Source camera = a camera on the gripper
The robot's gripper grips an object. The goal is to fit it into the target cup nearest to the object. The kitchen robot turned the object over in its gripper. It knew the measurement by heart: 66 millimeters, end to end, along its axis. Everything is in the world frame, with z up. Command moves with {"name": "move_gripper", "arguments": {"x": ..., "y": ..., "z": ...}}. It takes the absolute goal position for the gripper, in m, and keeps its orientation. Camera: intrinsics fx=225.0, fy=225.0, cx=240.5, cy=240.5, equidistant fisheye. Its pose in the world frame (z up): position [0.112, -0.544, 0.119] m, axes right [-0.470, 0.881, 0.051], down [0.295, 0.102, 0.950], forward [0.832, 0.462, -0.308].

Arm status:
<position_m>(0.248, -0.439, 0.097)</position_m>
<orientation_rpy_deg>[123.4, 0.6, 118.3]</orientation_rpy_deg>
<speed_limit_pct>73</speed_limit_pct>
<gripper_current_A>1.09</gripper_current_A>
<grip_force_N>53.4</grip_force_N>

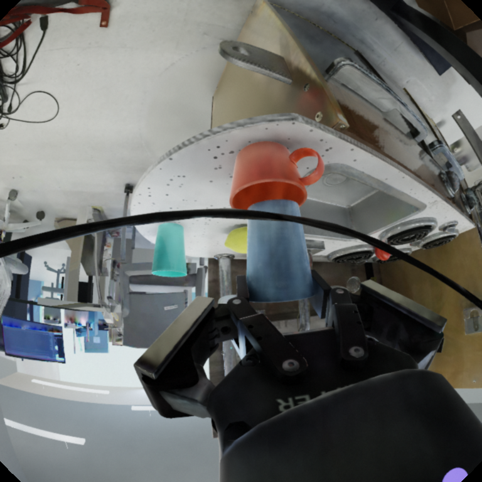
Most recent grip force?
53.4 N

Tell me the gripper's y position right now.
-0.439 m
